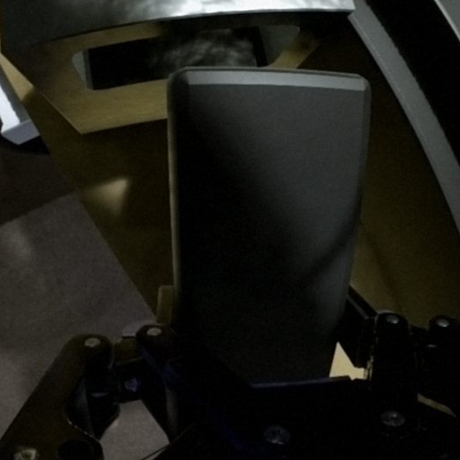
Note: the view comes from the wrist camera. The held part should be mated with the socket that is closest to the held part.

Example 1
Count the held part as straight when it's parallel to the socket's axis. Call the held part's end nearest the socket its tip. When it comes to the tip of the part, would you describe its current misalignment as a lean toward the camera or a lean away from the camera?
Toward
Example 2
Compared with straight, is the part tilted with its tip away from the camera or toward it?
It's tilted with its tip toward the camera.
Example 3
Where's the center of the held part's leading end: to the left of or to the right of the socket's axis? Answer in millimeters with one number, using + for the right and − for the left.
25.2
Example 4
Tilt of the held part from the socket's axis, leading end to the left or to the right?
right
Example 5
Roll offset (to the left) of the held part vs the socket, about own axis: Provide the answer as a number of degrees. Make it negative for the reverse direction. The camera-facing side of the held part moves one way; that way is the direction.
1
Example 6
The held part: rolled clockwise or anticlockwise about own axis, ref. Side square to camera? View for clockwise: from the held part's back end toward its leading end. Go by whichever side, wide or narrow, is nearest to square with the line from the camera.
clockwise
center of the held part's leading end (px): (266, 69)
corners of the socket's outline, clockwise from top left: (67, 53), (305, 24), (270, 67), (89, 92)
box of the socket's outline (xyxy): [67, 24, 305, 92]
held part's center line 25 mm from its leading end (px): (265, 142)
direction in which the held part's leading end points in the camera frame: [-0.02, -0.91, -0.41]
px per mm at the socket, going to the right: 3.0
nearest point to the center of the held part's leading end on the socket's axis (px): (190, 79)
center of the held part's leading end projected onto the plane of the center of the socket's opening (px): (261, 47)
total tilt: 20°
